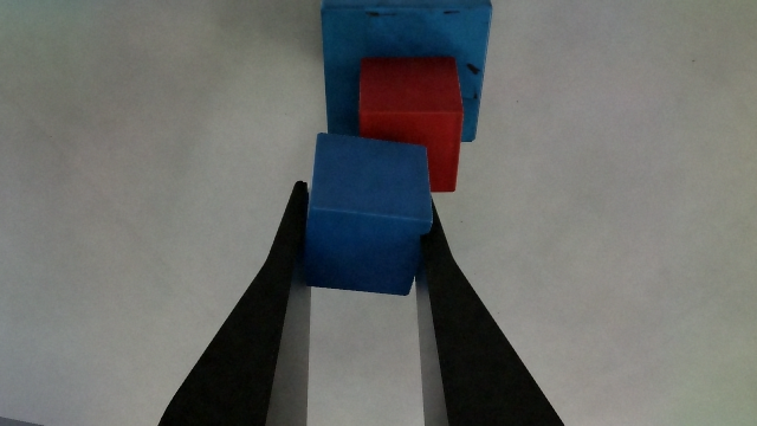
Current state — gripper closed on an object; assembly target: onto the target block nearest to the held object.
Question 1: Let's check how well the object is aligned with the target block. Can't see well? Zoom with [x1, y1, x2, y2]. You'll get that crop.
[180, 20, 520, 360]
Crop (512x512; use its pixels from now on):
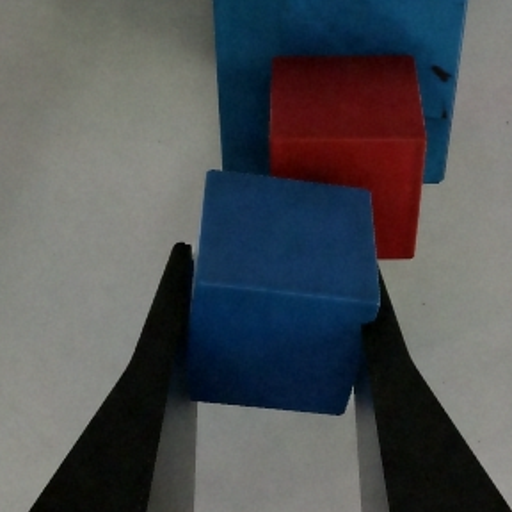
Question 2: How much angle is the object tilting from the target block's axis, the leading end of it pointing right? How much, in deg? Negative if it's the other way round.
0
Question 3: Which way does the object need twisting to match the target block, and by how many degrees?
Counterclockwise, 10°
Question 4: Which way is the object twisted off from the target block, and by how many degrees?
Clockwise, 10°
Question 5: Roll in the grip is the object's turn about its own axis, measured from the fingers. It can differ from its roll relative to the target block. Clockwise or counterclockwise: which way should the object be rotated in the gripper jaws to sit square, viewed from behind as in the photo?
Counterclockwise
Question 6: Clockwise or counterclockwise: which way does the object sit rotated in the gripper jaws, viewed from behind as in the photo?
Clockwise
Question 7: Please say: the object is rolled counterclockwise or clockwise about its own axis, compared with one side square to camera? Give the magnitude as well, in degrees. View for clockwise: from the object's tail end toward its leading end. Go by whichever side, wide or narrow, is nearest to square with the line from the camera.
9° clockwise
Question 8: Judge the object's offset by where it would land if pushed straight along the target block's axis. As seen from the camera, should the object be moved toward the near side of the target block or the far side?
near
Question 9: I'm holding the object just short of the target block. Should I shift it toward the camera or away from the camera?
I should shift it toward the camera.
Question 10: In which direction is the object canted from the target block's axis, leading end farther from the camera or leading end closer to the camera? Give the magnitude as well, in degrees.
1° closer
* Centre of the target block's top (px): [345, 203]
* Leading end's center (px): [276, 238]
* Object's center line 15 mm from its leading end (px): [276, 295]
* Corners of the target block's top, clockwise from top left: [268, 138], [428, 137], [414, 261], [271, 262]
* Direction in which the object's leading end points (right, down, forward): [-0.01, -0.70, 0.72]
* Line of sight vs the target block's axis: 39°
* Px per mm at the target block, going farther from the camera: 4.1
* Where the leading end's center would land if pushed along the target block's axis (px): [276, 210]
